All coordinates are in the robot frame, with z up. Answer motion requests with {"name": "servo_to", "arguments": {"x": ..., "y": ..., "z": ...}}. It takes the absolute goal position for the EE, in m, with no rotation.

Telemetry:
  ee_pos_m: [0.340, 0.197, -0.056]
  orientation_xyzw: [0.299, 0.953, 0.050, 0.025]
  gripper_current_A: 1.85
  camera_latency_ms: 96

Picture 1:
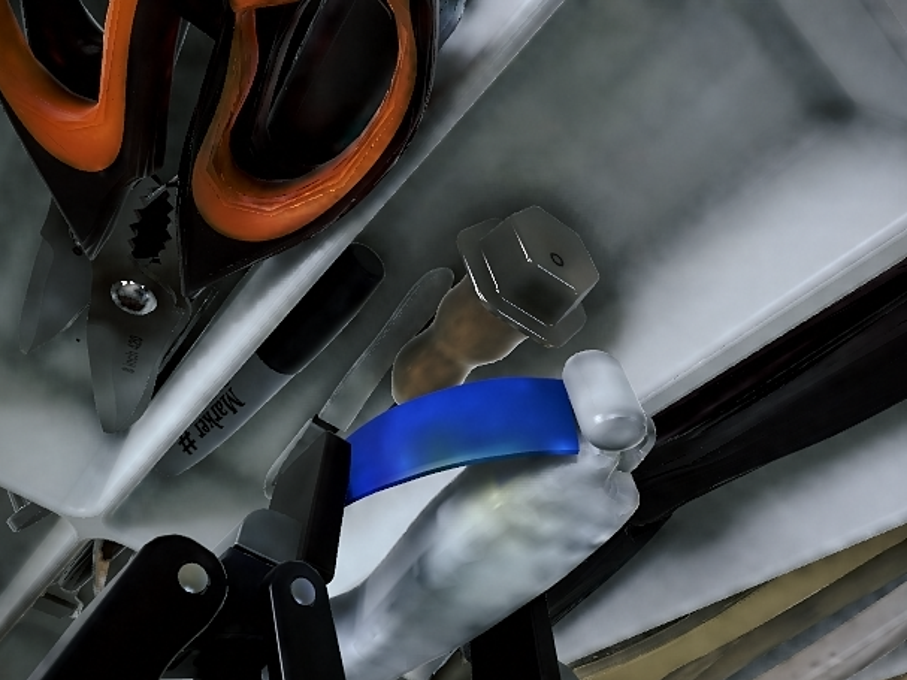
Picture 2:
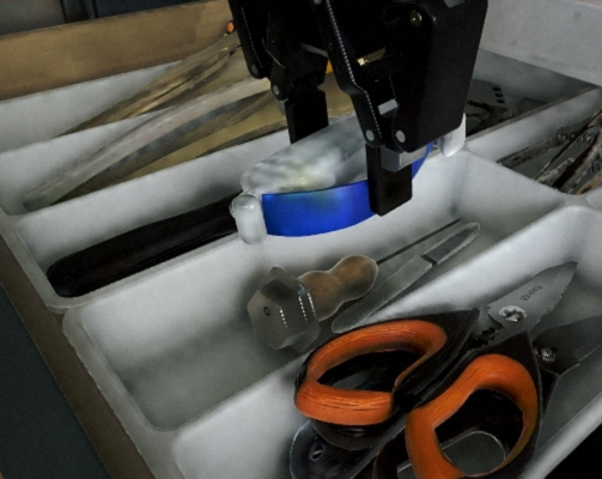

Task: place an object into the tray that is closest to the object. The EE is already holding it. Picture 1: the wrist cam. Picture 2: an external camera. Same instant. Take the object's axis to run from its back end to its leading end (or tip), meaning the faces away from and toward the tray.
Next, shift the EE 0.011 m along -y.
{"name": "servo_to", "arguments": {"x": 0.340, "y": 0.186, "z": -0.056}}
